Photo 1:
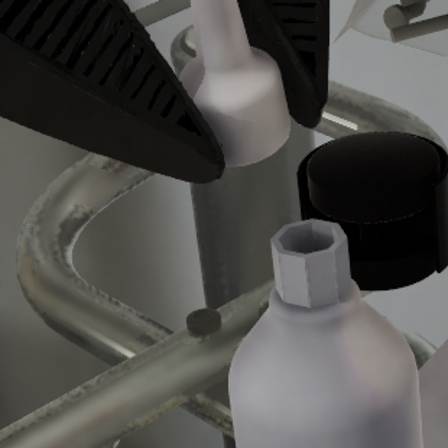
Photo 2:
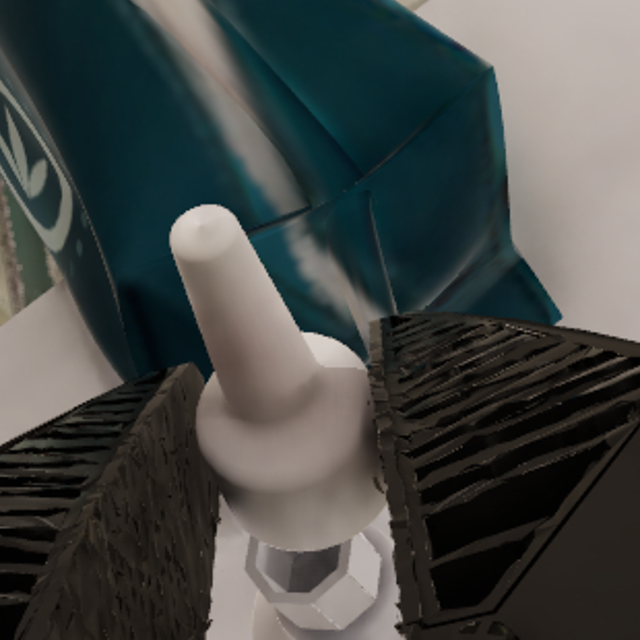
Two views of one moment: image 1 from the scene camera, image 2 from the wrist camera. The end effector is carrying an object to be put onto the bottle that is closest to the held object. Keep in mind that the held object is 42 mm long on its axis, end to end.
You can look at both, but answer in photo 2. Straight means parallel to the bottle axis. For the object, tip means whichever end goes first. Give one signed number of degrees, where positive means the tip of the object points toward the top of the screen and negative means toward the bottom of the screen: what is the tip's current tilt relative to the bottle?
-8.0

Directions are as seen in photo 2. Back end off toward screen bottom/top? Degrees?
Toward screen top, 8.0°

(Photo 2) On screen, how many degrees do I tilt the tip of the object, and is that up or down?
8.0°, up

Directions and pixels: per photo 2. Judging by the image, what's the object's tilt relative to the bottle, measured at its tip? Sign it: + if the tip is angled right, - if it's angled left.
-6.4°

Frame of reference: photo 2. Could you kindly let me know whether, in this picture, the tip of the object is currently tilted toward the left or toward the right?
The tip is tilted toward the left.

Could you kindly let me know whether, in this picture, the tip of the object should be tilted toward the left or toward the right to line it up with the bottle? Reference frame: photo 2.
The tip should be tilted toward the right.

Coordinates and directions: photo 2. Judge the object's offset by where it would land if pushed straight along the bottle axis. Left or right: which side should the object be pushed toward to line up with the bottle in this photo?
left

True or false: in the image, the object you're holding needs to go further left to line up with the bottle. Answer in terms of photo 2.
True
